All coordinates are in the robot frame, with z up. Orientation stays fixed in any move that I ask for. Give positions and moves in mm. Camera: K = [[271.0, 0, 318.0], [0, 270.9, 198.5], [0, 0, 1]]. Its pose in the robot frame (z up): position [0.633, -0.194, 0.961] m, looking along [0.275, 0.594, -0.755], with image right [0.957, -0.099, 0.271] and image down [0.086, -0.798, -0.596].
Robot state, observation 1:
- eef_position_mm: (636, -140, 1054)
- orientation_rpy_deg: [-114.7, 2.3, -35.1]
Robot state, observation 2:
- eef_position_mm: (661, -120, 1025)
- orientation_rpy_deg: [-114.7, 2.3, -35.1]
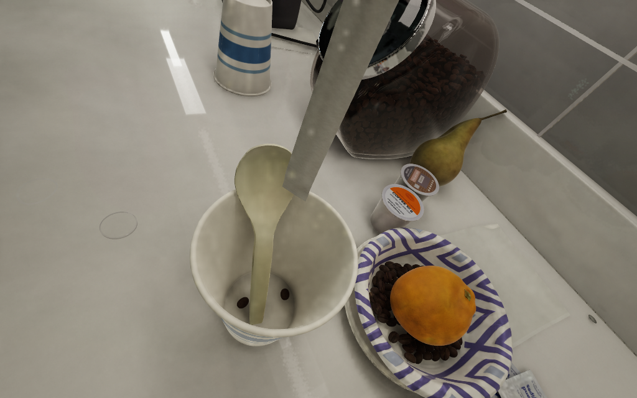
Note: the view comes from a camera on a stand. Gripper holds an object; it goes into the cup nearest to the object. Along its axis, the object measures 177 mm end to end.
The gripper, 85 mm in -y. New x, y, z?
(661, -205, 1025)
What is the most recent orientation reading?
[-114.7, 2.3, -35.1]
